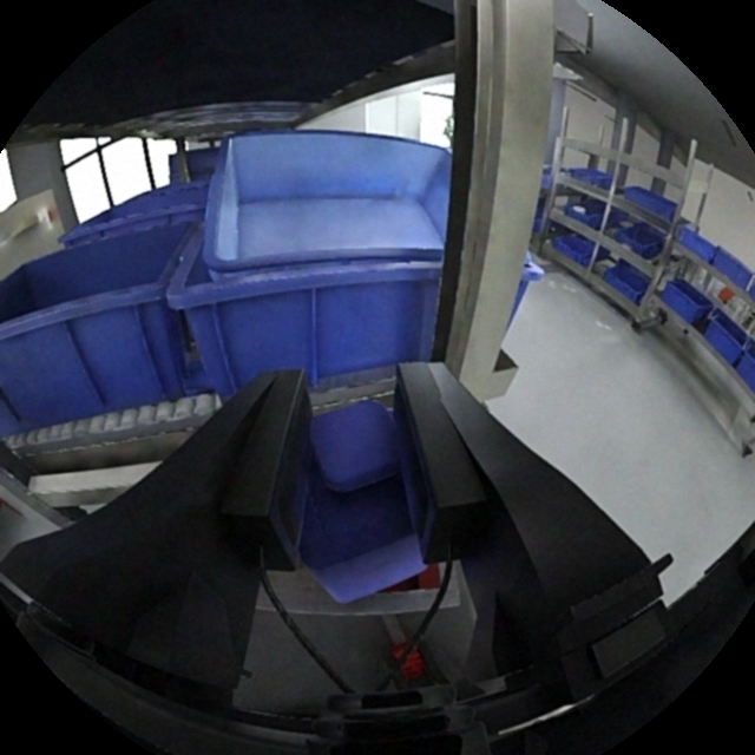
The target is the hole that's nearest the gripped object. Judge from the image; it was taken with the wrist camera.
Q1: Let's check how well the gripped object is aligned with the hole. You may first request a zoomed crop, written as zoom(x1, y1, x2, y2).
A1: zoom(210, 350, 480, 620)
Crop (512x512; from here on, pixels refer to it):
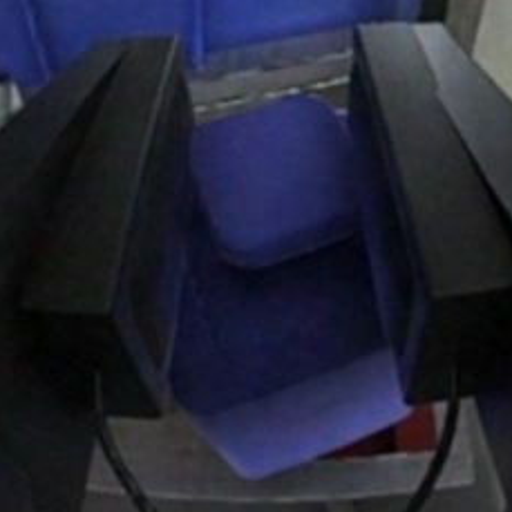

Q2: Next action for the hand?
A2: Swing the gripped object's tail end 5 degrees down in the image, pivoting on its leading end. Roll it 21 degrees clockwise, as seen from its tail end. Shift the gripped object 10 mm right and 1 mm up in the image. Then slide it straight in.

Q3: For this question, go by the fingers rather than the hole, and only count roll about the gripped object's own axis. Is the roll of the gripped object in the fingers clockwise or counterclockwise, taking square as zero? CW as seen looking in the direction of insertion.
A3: Counterclockwise

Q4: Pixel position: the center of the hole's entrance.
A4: (335, 374)

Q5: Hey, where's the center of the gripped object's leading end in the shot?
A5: (296, 375)

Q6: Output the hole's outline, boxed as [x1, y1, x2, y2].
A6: [242, 288, 437, 461]

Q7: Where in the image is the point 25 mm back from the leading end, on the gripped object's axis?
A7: (293, 341)

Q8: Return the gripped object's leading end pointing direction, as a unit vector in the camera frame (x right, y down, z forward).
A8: [0.00, 0.76, 0.64]

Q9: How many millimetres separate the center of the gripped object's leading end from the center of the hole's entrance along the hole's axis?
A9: Can't tell exactly when looking along the axis: roughly 0 to 11 mm. A look from the side would settle it.

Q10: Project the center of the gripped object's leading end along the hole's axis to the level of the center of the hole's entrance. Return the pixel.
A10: (297, 379)

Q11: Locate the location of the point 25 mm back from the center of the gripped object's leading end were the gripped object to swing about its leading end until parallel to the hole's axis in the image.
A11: (292, 351)

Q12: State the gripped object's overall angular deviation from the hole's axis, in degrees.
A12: 5
